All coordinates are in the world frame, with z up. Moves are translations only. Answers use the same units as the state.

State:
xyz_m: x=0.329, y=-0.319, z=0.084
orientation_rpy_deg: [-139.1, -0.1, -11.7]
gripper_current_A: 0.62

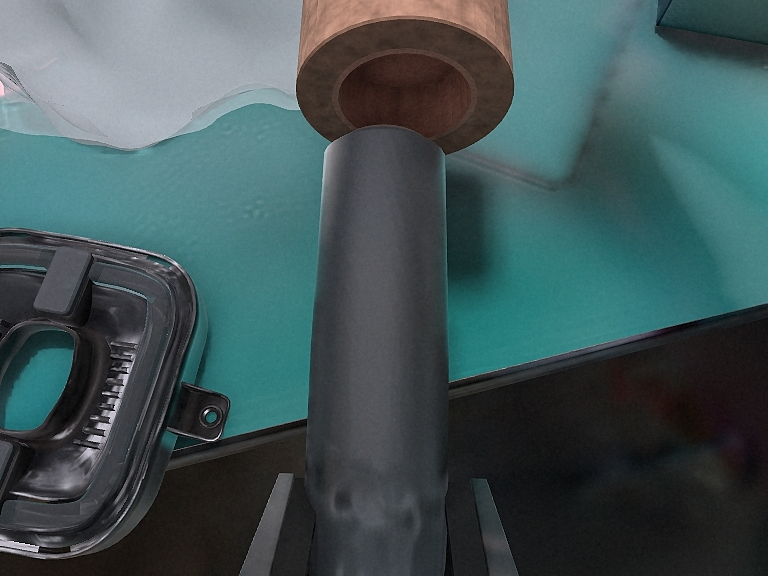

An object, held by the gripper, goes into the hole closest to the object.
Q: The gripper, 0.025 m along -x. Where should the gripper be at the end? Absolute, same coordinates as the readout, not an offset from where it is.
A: x=0.304, y=-0.319, z=0.084

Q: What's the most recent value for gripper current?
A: 0.62 A
